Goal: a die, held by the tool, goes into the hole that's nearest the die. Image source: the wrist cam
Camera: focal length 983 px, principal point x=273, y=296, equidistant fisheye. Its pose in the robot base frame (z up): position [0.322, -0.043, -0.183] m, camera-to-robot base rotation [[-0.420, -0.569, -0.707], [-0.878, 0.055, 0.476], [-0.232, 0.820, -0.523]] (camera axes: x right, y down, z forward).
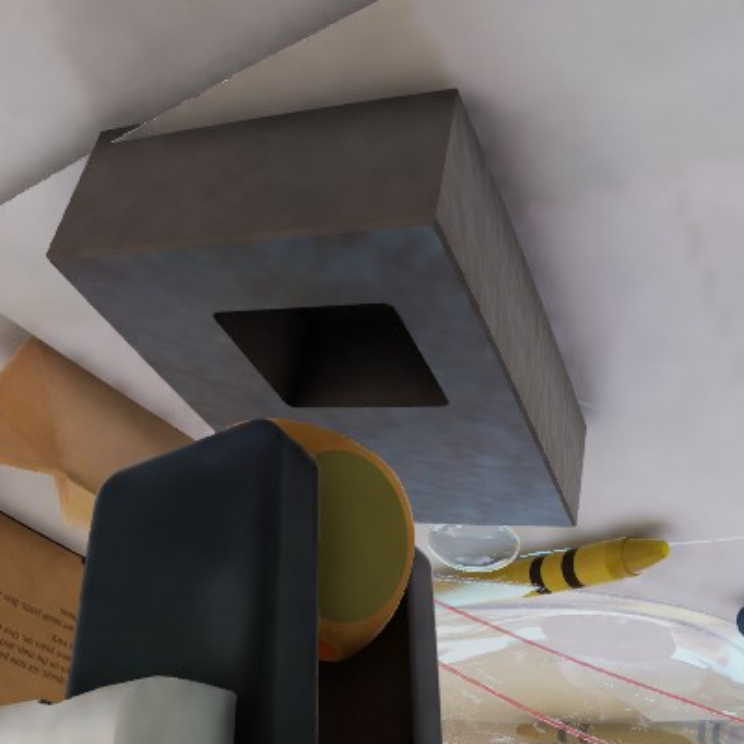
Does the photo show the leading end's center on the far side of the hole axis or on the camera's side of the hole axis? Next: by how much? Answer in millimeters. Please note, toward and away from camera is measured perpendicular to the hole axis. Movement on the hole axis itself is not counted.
0.1 mm to the far side
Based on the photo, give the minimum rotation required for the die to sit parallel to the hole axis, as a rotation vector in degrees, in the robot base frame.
[3, -2, 0]
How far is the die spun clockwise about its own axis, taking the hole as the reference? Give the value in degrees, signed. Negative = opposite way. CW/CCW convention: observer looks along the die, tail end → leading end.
-26
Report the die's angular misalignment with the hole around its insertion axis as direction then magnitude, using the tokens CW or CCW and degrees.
CCW 26
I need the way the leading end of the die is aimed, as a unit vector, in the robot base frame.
[-0.03, -0.05, -1.00]
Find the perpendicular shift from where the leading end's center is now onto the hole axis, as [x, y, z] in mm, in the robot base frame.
[0.0, -0.1, 0.0]
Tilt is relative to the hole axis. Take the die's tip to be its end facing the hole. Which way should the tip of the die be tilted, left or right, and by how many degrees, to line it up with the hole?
Left, 4 degrees
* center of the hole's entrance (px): x=334, y=361
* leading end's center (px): x=309, y=460
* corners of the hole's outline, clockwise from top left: x=209, y=312, x=391, y=302, x=451, y=406, x=288, y=407
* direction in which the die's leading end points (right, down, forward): [0.29, -0.81, 0.52]
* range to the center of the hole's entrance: 10.9 cm
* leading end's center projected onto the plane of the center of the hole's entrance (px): x=333, y=361
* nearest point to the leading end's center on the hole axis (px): x=310, y=460
